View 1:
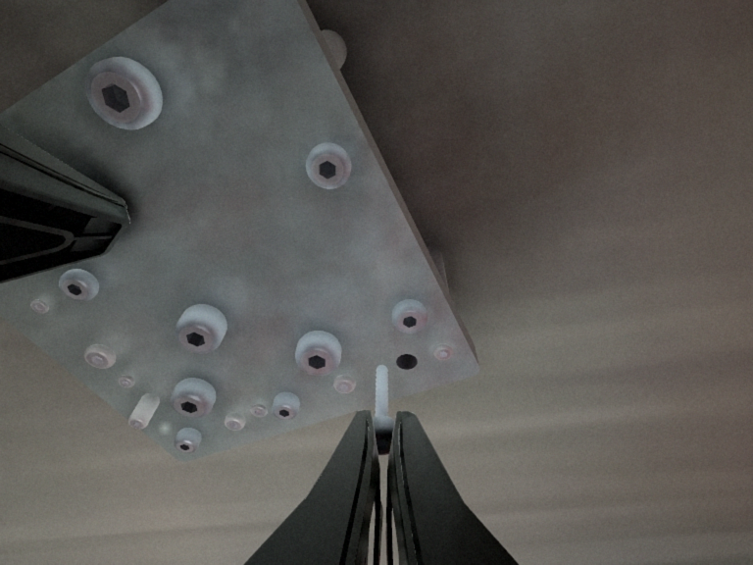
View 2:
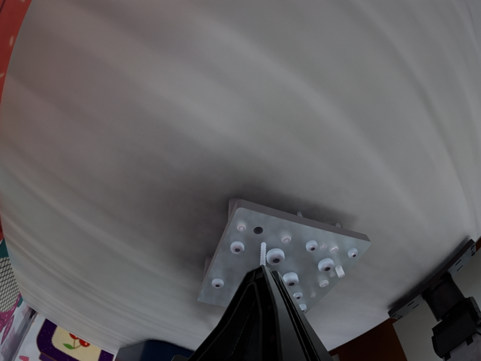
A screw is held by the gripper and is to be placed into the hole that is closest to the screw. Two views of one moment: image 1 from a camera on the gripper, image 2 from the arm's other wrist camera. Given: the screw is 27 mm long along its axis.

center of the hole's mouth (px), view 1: (406, 361)
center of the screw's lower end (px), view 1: (382, 368)
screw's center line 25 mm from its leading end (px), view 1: (381, 436)
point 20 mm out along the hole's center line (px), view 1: (409, 418)
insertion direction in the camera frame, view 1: [0.03, -0.56, 0.83]
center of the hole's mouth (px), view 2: (258, 230)
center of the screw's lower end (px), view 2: (263, 243)
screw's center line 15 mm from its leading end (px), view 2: (262, 262)
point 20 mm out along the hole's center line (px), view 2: (261, 253)
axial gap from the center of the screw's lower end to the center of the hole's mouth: 5.2 mm
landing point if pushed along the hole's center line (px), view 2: (262, 238)
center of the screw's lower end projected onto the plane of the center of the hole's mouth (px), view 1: (382, 355)
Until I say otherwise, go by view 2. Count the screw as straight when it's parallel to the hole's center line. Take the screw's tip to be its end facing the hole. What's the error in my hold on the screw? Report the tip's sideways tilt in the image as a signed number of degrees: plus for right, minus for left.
7°
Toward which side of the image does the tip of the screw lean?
Right
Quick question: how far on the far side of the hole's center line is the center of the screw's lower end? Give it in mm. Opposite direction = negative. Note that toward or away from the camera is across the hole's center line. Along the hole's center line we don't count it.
7.2
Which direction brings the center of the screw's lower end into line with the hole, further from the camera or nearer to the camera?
nearer
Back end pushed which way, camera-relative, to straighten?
Toward the camera.
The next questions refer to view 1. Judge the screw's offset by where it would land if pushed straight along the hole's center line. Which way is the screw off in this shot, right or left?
It's off to the left.
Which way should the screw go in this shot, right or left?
It should go right.
